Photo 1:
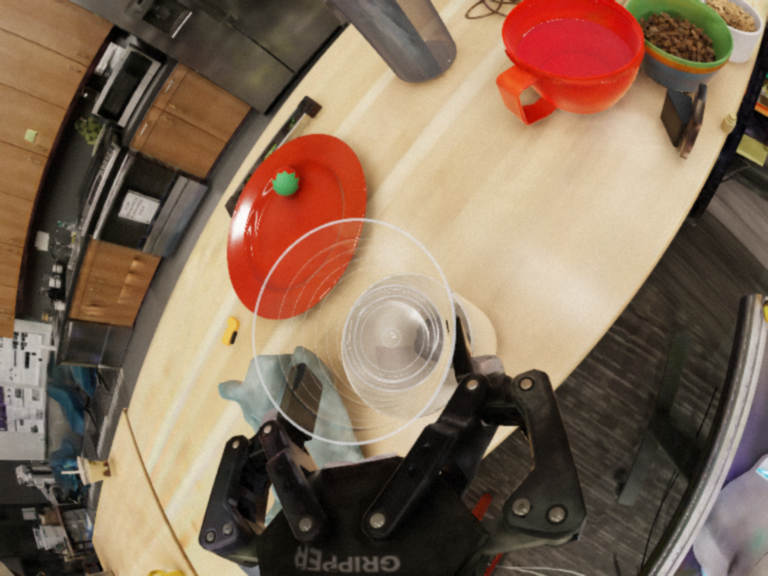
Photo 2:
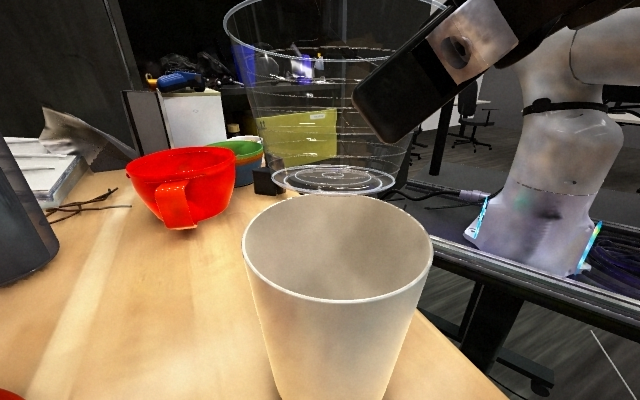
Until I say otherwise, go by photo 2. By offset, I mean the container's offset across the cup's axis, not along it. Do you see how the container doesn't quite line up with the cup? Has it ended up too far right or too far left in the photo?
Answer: It's ended up too far left.

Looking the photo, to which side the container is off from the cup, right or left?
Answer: Left

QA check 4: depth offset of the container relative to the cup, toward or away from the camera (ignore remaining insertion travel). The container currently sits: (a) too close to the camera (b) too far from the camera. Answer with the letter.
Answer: b

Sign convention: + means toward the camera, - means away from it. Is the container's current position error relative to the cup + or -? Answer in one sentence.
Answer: The error is -.

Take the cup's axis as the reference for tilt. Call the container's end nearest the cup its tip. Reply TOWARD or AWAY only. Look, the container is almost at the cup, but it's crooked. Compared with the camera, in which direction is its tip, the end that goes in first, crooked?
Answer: TOWARD
